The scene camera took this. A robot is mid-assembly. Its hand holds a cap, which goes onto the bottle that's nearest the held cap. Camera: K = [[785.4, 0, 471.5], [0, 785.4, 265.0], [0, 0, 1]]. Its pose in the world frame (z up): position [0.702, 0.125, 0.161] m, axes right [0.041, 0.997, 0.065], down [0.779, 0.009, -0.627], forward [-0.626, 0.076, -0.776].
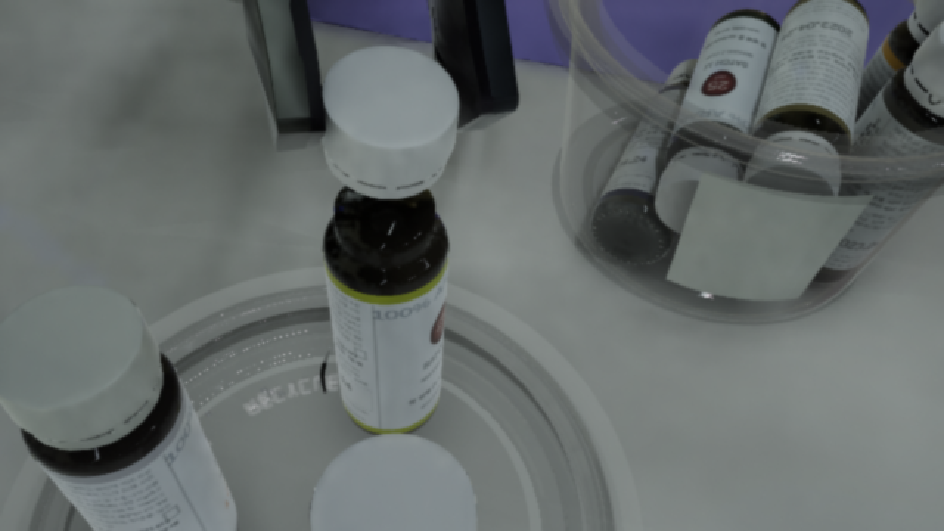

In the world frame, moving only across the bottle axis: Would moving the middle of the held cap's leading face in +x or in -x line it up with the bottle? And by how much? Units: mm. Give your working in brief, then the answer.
Move right ≈ -0.5 mm, along [-0.05, 1.00, 0.00]
Move away from the camera ≈ -0.3 mm, along [-1.00, -0.05, 0.00]
x: -0.5 × -0.05 + -0.3 × -1.0 = 0.3 mm
Final answer: 0.3 mm +x
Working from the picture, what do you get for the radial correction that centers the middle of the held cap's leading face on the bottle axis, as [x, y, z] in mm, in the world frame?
[0.4, -0.5, 0.0]
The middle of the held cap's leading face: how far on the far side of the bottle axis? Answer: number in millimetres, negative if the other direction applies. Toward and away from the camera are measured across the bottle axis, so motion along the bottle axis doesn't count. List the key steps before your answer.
Lower end at [386, 149], bottle at [384, 206]
Gap along the axis ≈ 13.6 mm
Pushed straight on, it lands at [387, 205]
Its miss has a component of 1.4 px away from the camera
Scale that way ≈ 4.04 px/mm
Offset = 1.4 / 4.04 = 0.3 mm
Final answer: 0.3
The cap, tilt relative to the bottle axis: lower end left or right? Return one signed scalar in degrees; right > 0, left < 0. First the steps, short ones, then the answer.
Lower end at [386, 149]
10 mm back along its center line: [390, 109]
If it were straight, that would be at [385, 102]
The difference has a component of 4.8 px right
At about 6.39 px/mm, that's 4.8 / 6.39 = 0.8 mm
Its top leans asin(0.8 / 10) = 5° that way, so its lower end points left
Final answer: -5
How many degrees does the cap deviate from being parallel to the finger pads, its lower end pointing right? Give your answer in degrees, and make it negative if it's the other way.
0
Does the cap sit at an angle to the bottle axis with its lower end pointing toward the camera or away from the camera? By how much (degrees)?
9° away
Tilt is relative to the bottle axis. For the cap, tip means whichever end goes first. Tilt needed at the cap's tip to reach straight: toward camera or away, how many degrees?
Toward, 9°
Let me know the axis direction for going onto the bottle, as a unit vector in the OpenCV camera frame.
[-0.07, 0.63, 0.78]
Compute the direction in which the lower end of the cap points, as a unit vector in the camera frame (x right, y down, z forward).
[-0.15, 0.50, 0.85]
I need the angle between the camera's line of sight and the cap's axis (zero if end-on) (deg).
39
